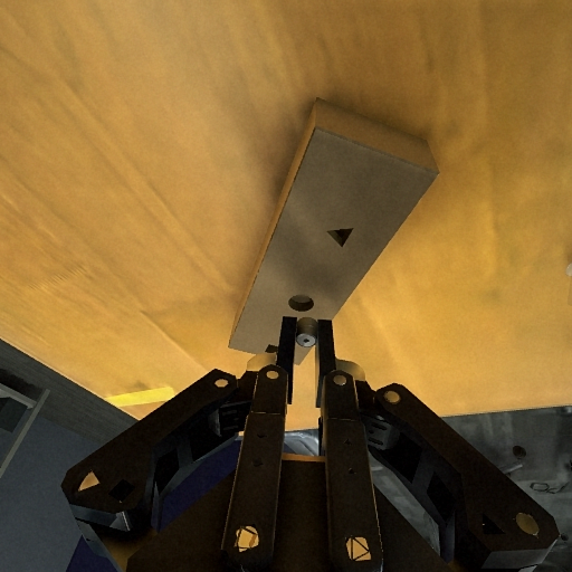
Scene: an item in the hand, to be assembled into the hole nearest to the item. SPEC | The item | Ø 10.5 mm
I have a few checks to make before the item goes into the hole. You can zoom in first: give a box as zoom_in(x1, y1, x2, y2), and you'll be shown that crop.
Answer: zoom_in(250, 260, 370, 380)
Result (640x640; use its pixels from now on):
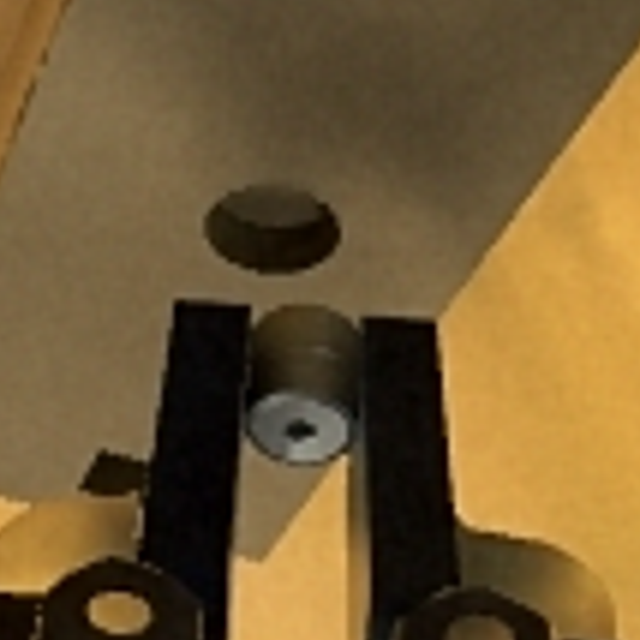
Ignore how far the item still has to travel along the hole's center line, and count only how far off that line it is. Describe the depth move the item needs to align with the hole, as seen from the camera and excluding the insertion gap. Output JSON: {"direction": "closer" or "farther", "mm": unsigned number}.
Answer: {"direction": "farther", "mm": 6.4}
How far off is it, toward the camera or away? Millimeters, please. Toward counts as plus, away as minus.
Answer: +6.4 mm
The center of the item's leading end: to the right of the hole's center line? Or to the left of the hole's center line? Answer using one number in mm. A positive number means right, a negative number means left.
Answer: 3.9
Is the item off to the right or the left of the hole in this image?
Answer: The right
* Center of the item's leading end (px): [306, 340]
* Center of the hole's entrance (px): [272, 231]
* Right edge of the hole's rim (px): [341, 235]
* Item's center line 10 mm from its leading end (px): [301, 423]
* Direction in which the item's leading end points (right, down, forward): [0.09, -0.66, 0.75]
